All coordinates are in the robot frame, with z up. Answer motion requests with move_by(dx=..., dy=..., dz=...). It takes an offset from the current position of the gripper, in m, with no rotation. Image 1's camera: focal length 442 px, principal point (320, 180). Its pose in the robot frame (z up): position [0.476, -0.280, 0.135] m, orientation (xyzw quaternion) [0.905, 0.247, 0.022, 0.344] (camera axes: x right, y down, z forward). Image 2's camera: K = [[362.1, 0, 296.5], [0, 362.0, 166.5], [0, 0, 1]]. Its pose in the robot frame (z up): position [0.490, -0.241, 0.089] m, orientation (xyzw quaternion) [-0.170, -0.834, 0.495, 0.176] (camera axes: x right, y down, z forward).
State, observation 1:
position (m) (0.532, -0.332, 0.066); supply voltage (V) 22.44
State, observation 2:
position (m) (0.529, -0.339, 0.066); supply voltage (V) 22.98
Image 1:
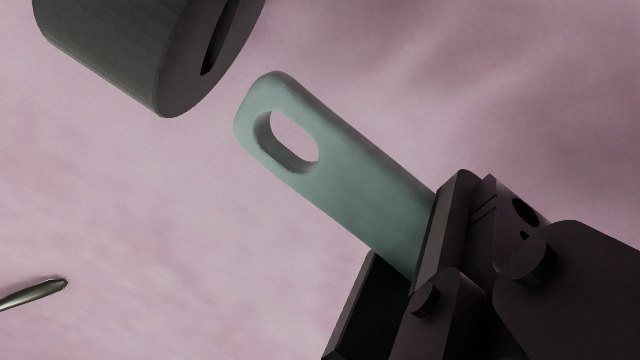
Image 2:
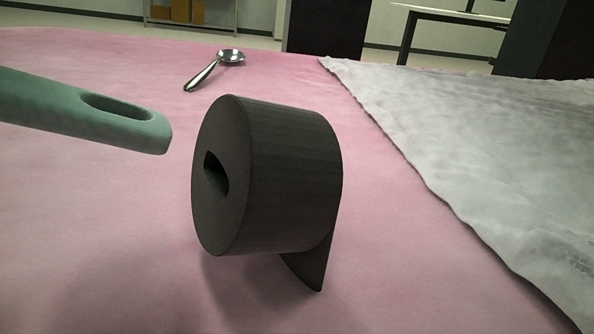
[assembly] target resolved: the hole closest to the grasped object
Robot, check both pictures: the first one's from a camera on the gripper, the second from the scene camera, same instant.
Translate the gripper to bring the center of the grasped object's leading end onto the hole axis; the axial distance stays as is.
move_by(dx=0.002, dy=0.005, dz=-0.009)
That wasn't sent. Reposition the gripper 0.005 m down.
move_by(dx=0.000, dy=0.000, dz=-0.005)
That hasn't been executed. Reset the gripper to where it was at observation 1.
move_by(dx=0.003, dy=0.007, dz=0.000)
